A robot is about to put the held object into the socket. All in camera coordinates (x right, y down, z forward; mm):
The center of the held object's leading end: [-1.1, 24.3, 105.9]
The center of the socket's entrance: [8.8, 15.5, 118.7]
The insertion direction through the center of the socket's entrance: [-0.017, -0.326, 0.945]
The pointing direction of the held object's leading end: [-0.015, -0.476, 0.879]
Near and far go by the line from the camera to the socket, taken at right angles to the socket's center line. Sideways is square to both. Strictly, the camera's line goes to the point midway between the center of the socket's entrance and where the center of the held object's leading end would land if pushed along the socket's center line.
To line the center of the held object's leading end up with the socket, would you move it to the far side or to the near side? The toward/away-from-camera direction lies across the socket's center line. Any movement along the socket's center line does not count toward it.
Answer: Near side
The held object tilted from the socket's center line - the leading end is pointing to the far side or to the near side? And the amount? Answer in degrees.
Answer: Near side, 9 deg
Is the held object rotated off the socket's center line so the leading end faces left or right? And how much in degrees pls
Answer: Right, 1 deg
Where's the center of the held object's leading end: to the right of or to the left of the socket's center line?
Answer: Left
